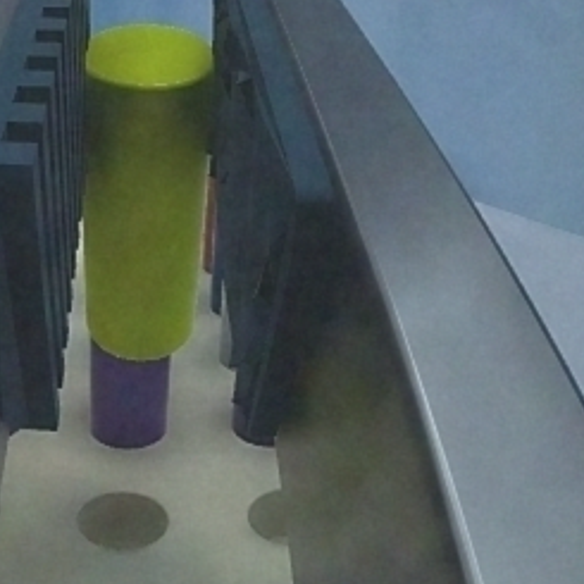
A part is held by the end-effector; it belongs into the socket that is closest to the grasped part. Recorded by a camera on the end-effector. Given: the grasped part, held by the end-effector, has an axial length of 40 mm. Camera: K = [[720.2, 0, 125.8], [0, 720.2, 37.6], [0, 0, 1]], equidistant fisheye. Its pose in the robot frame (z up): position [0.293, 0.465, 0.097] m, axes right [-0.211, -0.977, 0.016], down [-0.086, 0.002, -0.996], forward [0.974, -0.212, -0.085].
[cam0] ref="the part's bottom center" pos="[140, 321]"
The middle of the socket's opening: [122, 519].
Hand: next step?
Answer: Swing the part's rear end 21 degrees to the far side, pivoting on its bottom. Shift the part 2 mm left. Then slide it straight in.

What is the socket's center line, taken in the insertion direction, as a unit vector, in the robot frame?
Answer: [0.00, 0.00, -1.00]

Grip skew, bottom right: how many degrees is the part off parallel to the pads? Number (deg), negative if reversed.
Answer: 0

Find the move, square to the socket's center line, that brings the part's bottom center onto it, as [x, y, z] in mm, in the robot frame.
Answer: [0.4, 1.8, 0.0]

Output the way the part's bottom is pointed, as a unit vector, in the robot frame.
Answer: [0.35, -0.08, -0.93]

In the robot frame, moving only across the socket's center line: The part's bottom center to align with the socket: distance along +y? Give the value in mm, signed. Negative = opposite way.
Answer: 2
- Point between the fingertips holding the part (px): [146, 38]
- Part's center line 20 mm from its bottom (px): [143, 207]
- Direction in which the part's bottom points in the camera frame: [-0.01, 0.90, 0.44]

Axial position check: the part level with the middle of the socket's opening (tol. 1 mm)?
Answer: No
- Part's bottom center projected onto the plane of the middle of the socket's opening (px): [134, 519]
